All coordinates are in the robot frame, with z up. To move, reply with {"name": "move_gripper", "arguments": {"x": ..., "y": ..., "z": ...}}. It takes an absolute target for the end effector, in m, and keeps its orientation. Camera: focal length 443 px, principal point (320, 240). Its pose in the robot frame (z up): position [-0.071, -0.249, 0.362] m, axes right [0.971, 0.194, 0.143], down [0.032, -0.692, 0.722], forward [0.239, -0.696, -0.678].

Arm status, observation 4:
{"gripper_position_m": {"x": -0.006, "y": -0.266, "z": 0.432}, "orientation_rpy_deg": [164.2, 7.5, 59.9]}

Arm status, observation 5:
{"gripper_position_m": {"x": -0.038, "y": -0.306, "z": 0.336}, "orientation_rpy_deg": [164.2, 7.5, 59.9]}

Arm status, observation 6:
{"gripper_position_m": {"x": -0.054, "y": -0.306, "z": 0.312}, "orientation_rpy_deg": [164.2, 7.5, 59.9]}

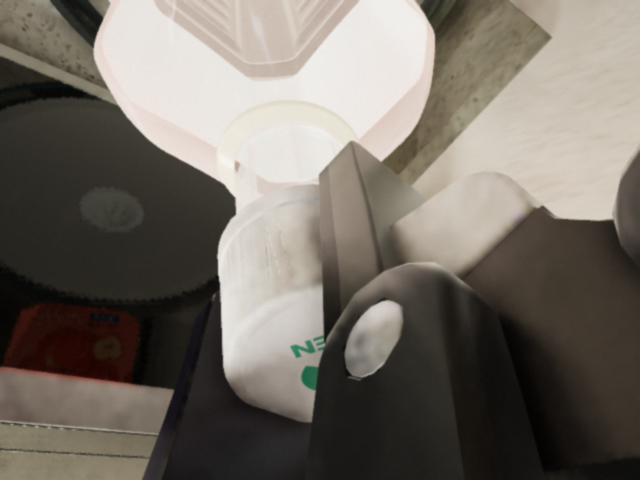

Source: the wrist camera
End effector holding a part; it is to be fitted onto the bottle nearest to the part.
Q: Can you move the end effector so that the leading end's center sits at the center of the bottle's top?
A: {"name": "move_gripper", "arguments": {"x": -0.053, "y": -0.308, "z": 0.303}}
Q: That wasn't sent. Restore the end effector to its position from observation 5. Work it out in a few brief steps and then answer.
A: Now at {"x": -0.054, "y": -0.306, "z": 0.312}
Move by {"x": 0.016, "y": 0.000, "z": 0.024}
x: -0.054 + 0.016 = -0.038
y: -0.306 + 0.000 = -0.306
z: 0.312 + 0.024 = 0.336
=> {"name": "move_gripper", "arguments": {"x": -0.038, "y": -0.306, "z": 0.336}}
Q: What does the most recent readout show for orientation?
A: [164.2, 7.5, 59.9]
